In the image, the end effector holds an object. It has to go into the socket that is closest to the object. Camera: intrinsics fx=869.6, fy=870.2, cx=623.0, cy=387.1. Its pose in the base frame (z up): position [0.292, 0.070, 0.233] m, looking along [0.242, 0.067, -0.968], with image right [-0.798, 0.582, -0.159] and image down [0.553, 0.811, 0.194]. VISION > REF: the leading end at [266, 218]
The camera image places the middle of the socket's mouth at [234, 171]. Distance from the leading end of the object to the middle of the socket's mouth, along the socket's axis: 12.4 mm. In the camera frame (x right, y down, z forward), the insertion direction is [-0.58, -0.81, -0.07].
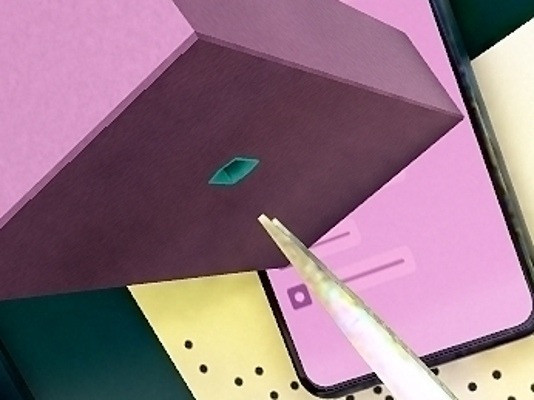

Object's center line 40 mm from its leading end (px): [413, 384]
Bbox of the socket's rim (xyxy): [211, 159, 256, 182]
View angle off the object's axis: 71°
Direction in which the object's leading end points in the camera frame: [-0.65, -0.76, -0.06]
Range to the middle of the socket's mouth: 18.4 cm
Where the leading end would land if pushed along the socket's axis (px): [224, 161]
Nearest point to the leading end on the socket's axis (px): [274, 225]
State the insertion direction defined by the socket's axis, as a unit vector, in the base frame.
[0.00, -1.00, 0.00]
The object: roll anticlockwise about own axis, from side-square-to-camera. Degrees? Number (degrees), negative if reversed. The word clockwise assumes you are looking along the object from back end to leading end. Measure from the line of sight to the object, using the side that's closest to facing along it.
12
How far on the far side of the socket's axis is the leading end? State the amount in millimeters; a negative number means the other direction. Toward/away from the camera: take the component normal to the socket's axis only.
-6
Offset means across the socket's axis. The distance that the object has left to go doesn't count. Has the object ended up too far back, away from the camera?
No
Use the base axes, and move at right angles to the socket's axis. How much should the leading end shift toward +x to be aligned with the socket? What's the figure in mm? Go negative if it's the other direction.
3
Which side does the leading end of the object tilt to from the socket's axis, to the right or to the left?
Left
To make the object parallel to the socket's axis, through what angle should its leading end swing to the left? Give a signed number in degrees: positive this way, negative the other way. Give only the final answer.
-5
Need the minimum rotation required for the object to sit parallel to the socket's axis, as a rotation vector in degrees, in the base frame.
[1, 0, -5]
